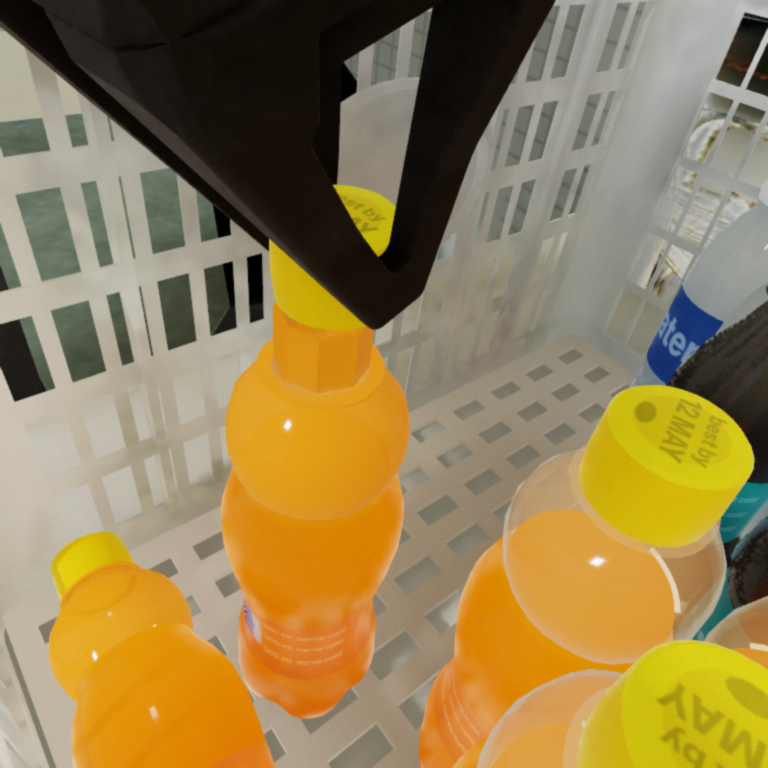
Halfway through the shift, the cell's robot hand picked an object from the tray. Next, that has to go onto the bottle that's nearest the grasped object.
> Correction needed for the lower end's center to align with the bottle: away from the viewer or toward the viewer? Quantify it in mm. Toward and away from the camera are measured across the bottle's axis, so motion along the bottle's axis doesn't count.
toward, 0.9 mm

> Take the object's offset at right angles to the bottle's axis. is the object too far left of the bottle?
no

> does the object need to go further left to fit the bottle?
yes

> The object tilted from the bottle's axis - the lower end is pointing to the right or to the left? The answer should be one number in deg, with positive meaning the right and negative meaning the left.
3

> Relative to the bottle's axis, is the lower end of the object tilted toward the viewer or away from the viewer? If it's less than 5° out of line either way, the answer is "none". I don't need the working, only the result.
none
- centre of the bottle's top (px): (324, 309)
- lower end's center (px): (336, 291)
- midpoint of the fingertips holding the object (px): (349, 276)
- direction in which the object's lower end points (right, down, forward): [-0.06, 0.72, 0.69]
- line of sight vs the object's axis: 55°
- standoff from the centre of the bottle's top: 4.6 mm
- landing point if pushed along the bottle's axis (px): (335, 308)
